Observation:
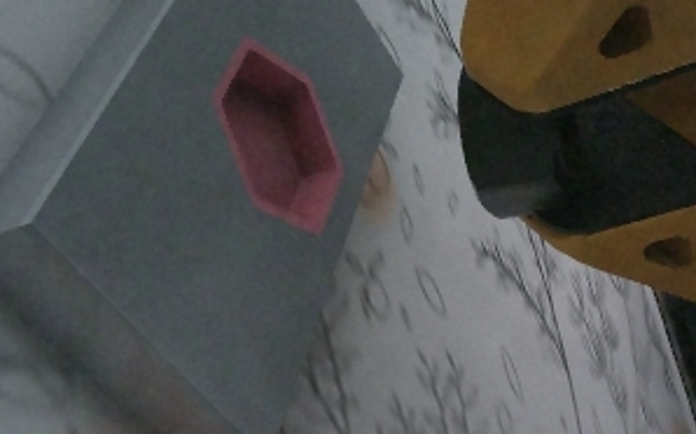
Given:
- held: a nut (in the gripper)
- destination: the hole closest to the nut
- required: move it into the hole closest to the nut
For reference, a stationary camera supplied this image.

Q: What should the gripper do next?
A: Tilt the nut's back end 9° up in the image and 9° closer to the camera, pivoting on its leading end. Shift the nut 7.2 mm up in the image and 13.6 mm farther from the camera. Then push it straight in.
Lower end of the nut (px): [479, 137]
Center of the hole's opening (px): [283, 137]
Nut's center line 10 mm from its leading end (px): [563, 125]
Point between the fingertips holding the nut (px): [499, 167]
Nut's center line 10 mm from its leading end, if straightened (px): [556, 113]
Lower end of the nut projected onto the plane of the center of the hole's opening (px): [245, 207]
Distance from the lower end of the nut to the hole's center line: 15.4 mm
